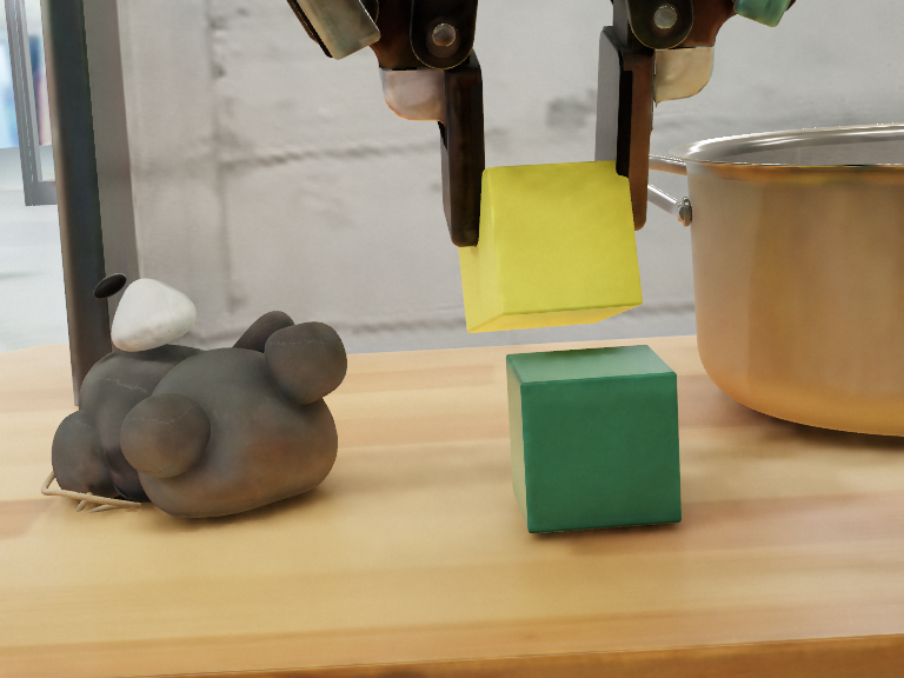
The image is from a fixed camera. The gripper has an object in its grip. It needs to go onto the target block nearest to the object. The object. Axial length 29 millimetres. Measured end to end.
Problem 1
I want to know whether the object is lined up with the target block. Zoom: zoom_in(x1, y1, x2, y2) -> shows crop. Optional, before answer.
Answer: zoom_in(410, 90, 770, 450)
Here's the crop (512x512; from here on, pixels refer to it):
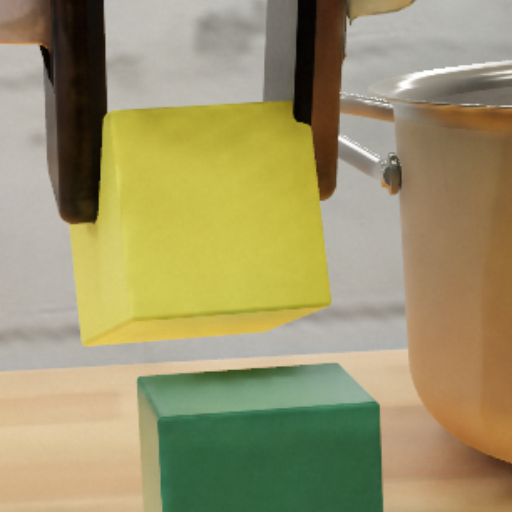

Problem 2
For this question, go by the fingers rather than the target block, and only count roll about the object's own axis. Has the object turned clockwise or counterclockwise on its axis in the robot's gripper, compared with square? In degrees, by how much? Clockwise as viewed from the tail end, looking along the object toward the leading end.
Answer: Counterclockwise, 10 degrees

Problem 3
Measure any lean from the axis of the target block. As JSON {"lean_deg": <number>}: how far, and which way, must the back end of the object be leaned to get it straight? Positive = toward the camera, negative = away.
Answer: {"lean_deg": 16}

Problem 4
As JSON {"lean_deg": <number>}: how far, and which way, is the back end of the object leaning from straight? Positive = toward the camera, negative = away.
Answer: {"lean_deg": -16}

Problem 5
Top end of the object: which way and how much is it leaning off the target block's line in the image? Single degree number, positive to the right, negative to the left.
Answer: -4°

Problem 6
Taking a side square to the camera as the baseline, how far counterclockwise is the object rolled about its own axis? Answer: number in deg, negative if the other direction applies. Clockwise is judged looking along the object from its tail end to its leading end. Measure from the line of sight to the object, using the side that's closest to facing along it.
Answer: 18

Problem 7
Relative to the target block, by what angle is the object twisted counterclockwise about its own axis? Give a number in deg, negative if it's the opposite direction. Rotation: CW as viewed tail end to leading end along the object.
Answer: 11

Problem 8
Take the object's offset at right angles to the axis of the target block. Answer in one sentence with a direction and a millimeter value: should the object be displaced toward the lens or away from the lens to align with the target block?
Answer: It should be displaced 16.4 mm toward the lens.
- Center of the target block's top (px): (253, 388)
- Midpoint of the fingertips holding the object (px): (192, 196)
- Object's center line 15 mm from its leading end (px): (191, 223)
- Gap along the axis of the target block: 5.8 mm
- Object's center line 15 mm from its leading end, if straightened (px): (198, 222)
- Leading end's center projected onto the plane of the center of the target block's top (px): (205, 367)
